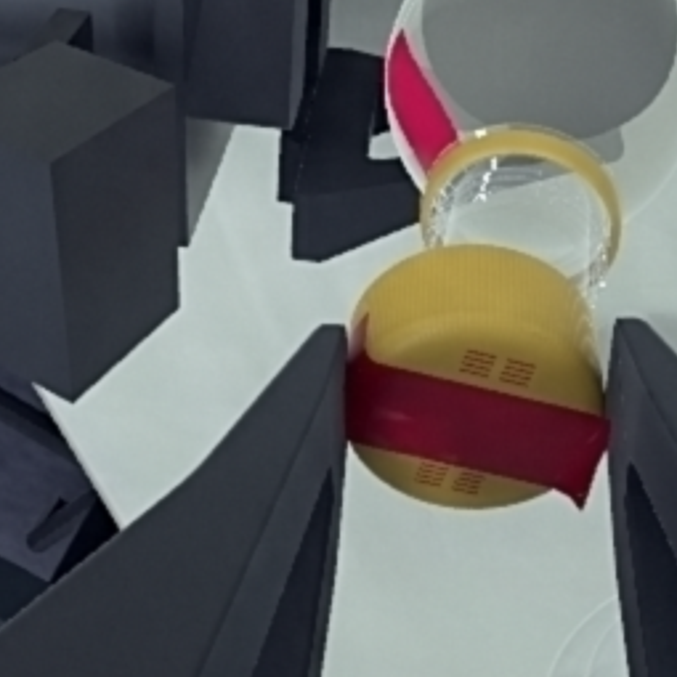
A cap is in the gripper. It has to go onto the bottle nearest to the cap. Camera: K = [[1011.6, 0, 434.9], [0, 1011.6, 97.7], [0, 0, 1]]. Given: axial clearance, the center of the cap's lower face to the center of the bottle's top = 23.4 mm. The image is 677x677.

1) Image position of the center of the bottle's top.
[511, 279]
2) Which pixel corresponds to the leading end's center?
[471, 343]
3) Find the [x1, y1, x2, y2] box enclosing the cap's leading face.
[348, 243, 595, 432]
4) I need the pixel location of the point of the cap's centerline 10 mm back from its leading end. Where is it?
[472, 405]
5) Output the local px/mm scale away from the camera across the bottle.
5.4
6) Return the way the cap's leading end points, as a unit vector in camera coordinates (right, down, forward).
[0.02, -0.48, 0.88]
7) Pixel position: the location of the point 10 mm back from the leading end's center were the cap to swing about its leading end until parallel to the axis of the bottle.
[459, 405]
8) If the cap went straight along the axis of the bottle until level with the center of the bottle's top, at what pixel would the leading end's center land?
[494, 228]
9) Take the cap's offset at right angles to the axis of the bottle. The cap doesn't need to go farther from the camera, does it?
Yes, it does.
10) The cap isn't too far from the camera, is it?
No, it isn't.
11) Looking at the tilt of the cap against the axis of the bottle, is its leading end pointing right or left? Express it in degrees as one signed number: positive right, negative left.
-8
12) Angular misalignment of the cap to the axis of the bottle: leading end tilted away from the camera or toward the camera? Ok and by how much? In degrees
2° away
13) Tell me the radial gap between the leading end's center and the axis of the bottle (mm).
9.1
